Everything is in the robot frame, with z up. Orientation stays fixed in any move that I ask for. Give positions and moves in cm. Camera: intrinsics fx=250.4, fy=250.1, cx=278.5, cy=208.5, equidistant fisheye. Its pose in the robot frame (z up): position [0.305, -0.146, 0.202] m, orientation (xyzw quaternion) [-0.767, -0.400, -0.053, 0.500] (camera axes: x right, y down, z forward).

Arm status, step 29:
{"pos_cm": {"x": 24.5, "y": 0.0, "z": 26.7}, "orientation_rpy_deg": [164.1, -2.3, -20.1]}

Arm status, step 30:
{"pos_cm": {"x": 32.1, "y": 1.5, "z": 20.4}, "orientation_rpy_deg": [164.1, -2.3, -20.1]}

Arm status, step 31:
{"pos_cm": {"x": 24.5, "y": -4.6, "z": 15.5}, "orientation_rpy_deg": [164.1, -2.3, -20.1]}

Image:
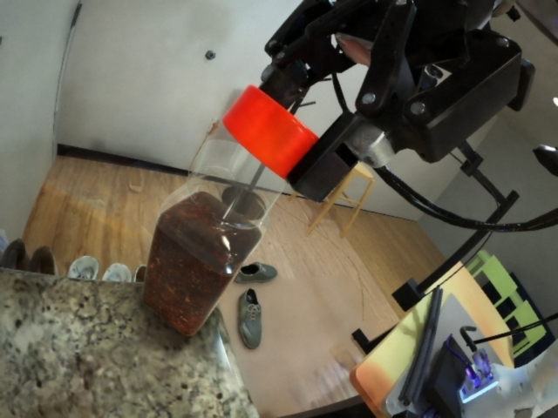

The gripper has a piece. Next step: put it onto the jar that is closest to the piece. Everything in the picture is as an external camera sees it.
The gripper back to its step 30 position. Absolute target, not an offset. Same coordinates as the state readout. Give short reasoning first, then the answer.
Now at {"x": 24.5, "y": -4.6, "z": 15.5}
Move by {"x": 7.6, "y": 6.1, "z": 4.9}
x: 24.5 + 7.6 = 32.1
y: -4.6 + 6.1 = 1.5
z: 15.5 + 4.9 = 20.4
=> {"x": 32.1, "y": 1.5, "z": 20.4}
